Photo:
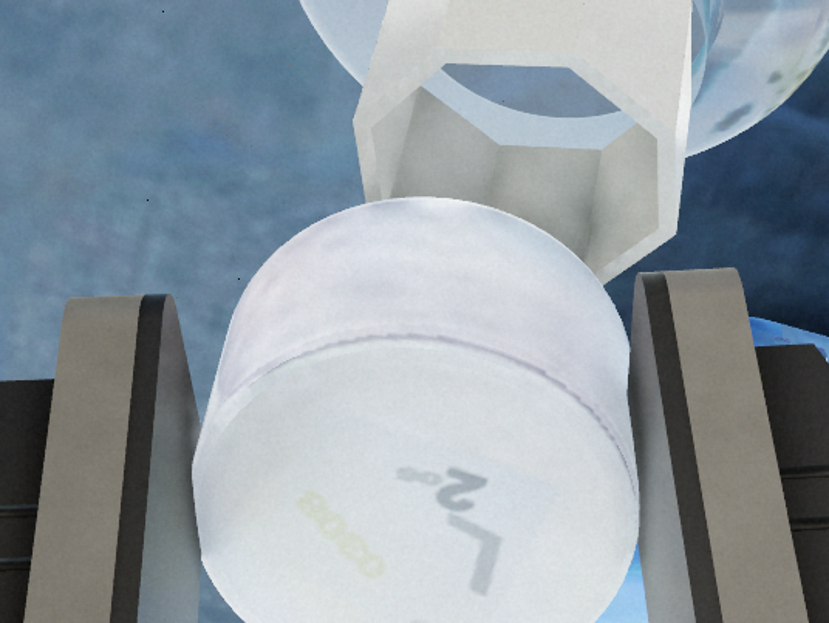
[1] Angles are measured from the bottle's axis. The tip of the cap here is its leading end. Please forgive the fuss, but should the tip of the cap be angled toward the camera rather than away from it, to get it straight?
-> Yes

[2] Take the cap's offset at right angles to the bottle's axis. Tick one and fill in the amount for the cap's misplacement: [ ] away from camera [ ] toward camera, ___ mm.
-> Away from camera, 13 mm

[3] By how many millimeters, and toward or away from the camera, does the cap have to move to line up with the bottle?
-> 13 mm toward the camera.

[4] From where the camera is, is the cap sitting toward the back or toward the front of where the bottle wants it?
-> back

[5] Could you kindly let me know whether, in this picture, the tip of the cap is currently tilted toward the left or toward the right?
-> The tip is tilted toward the left.

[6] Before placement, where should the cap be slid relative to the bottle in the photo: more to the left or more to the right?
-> It should be slid more to the right.

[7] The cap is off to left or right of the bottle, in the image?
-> Left
